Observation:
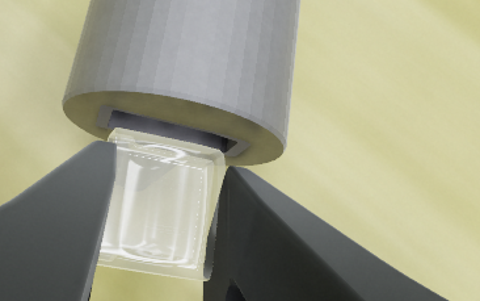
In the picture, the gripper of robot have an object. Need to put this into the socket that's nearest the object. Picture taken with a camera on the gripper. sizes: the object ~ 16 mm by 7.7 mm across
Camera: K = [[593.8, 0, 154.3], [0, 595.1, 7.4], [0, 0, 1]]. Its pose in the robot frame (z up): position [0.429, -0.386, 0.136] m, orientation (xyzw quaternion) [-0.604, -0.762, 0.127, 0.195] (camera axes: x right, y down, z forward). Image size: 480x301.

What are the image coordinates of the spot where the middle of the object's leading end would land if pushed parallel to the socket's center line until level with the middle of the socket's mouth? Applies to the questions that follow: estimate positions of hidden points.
(168, 129)
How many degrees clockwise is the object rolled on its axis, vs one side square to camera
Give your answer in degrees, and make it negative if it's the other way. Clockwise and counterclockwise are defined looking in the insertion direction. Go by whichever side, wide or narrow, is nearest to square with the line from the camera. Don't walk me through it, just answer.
13
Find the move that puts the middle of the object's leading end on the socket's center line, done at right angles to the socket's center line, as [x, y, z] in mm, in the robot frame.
[0.0, 0.6, -1.5]
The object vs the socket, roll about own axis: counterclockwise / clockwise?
clockwise
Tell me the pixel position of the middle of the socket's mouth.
(171, 133)
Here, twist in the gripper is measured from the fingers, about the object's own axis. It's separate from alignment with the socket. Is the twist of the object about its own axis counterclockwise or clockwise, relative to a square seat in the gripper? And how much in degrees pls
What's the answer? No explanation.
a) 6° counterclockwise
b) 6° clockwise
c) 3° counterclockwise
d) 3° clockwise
b
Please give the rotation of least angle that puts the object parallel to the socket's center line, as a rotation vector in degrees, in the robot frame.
[0, -1, -3]
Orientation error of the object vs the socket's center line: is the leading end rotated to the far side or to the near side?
near side
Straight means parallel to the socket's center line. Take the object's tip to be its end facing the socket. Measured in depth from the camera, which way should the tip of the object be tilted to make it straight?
Away from the camera
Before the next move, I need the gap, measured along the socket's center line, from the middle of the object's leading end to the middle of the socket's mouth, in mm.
2 mm
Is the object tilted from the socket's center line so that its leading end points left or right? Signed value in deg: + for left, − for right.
3
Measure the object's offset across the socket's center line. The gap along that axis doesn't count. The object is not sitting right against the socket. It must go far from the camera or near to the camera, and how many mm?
Far from the camera, by 2 mm.
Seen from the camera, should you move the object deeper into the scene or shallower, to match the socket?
Deeper
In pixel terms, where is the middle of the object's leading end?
(166, 141)
